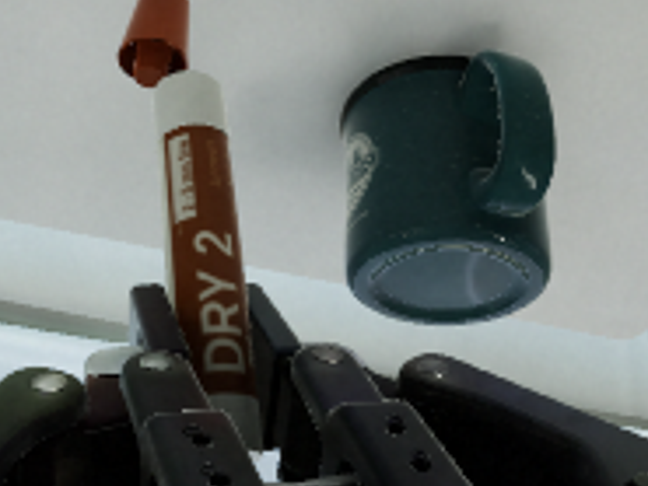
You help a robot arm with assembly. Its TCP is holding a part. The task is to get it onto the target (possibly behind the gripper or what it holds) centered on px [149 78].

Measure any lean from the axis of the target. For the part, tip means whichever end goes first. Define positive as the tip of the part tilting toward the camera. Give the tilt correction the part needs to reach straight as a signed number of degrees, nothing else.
3
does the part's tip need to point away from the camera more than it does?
no
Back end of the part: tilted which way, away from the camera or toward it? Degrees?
Toward the camera, 3°
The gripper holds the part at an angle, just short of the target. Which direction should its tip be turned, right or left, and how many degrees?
Right, 11 degrees
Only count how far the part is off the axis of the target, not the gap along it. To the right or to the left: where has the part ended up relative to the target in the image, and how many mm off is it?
To the right, 10.2 mm
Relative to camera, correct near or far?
Far
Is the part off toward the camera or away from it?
toward
